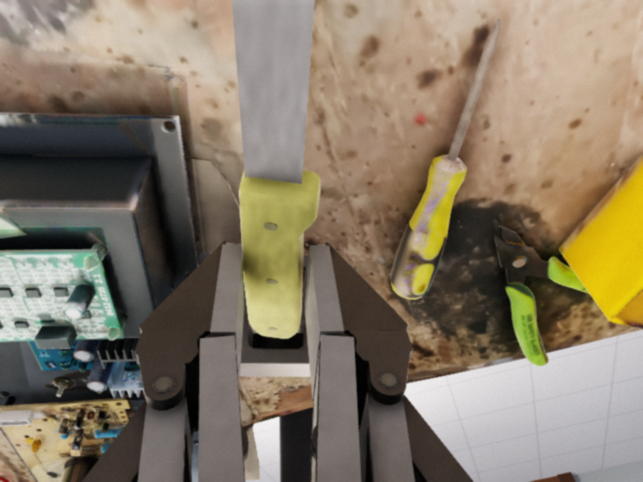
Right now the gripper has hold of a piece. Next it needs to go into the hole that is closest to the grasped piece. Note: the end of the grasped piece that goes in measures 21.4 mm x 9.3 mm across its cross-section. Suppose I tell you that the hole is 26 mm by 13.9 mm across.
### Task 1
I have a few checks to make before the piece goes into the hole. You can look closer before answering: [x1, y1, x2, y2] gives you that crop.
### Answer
[200, 230, 340, 370]
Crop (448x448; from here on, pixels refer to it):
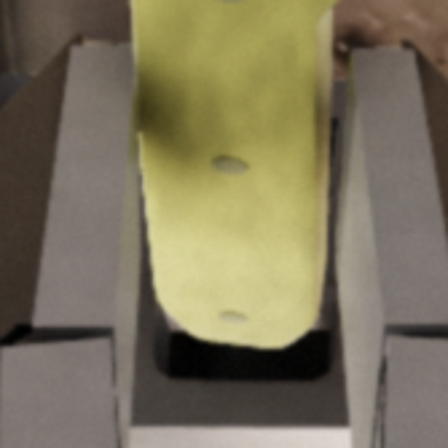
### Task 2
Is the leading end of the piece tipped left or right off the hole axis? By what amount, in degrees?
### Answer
Left, 1 degree
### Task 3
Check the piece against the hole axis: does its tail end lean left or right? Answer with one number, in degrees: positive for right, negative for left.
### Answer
1
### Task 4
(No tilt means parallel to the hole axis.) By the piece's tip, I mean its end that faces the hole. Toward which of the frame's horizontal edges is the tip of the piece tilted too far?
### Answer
Toward the bottom edge
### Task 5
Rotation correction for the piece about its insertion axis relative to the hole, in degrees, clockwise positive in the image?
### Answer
-7
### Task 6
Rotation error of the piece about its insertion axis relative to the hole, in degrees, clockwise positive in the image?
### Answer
+7
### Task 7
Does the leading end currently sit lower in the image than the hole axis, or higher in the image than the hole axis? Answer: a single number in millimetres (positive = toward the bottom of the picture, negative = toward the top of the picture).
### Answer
0.2
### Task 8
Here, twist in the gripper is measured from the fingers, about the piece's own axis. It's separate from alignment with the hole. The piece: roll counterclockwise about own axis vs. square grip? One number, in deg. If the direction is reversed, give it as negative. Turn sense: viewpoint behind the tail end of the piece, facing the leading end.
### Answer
-9
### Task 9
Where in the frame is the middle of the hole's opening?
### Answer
(245, 333)
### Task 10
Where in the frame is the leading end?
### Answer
(242, 318)
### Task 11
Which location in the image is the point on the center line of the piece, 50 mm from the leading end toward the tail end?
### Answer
(240, 162)
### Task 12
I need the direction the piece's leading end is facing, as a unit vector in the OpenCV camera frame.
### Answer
[-0.08, 0.50, 0.86]
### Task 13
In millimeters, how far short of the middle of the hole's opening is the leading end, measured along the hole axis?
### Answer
Hard to tell from nearly end-on: probably 1 to 25 mm. A side view would help.
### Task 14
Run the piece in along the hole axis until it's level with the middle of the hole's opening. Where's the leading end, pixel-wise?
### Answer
(244, 334)
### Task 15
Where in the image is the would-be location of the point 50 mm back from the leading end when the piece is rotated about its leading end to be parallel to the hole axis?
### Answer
(232, 217)
